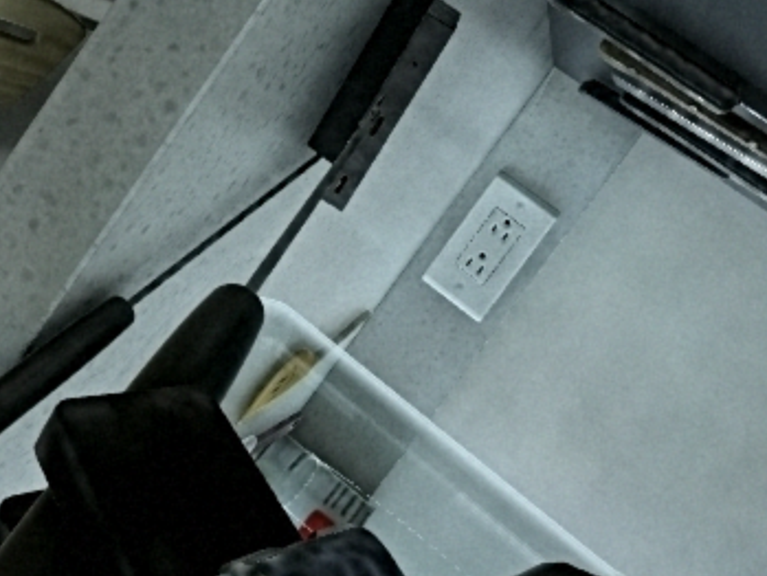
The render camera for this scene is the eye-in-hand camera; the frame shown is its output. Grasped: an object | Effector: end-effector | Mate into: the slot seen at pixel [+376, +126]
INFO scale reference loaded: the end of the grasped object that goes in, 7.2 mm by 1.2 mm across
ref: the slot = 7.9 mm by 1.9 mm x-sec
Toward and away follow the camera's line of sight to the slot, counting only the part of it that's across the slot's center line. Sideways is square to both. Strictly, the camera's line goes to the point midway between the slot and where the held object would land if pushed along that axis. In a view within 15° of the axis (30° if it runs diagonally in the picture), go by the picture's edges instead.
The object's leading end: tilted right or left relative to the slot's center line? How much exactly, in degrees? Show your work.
Leading end at (381, 103)
50 mm back along its center line: (351, 146)
If it were straight, that would be at (356, 148)
The difference has a component of 5.4 px left
At about 3.62 px/mm, that's 5.4 / 3.62 = 1.5 mm
Its back end leans asin(1.5 / 50) = 2° that way, so its leading end points right
=> right, 2°
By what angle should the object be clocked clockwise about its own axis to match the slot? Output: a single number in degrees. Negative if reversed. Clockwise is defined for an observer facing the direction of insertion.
+17
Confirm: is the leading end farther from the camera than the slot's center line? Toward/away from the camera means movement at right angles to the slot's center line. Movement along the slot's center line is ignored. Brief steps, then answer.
Leading end at (381, 103), slot at (376, 126)
Gap along the axis ≈ 6.5 mm
Pushed straight in, it lands at (384, 98)
Its miss has a component of 28.2 px closer to the camera
Scale that way ≈ 2.84 px/mm
Offset = 28.2 / 2.84 = 9.9 mm
=> no
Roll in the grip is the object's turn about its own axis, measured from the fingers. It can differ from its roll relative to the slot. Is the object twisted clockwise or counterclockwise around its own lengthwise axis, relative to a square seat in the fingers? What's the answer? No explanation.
counterclockwise
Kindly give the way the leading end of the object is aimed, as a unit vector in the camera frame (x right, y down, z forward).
[0.18, -0.30, 0.94]
